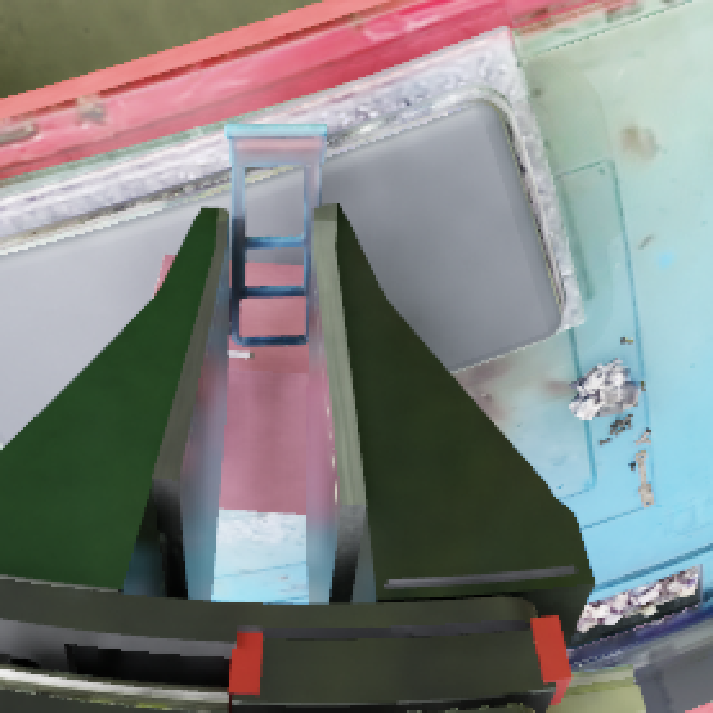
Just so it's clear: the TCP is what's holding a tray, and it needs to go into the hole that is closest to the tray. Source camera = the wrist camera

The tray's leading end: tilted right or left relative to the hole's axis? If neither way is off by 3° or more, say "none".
Right
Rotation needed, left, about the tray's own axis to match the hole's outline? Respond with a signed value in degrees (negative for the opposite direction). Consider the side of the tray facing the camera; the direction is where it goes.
2
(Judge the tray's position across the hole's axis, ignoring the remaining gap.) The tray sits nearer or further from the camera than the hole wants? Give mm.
Nearer, 16.3 mm.
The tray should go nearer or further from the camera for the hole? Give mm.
Further, 16.3 mm.
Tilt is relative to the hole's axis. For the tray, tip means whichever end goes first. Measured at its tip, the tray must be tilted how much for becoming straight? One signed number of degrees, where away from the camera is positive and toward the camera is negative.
+3°
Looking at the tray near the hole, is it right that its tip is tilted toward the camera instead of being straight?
Yes
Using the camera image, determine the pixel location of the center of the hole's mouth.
(209, 352)
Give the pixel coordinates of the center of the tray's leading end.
(271, 345)
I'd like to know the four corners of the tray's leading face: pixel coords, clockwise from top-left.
(231, 343), (311, 343), (311, 346), (231, 347)
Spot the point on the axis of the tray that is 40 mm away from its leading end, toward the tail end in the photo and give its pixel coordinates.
(276, 137)
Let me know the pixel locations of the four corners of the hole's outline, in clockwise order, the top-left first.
(171, 345), (249, 352), (248, 358), (169, 351)
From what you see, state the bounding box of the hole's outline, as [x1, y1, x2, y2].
[169, 345, 249, 358]
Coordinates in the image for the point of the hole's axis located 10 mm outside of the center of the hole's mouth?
(212, 311)
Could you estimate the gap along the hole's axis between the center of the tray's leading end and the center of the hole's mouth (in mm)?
14.7 mm
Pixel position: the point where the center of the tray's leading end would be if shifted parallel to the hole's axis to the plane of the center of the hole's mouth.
(264, 407)
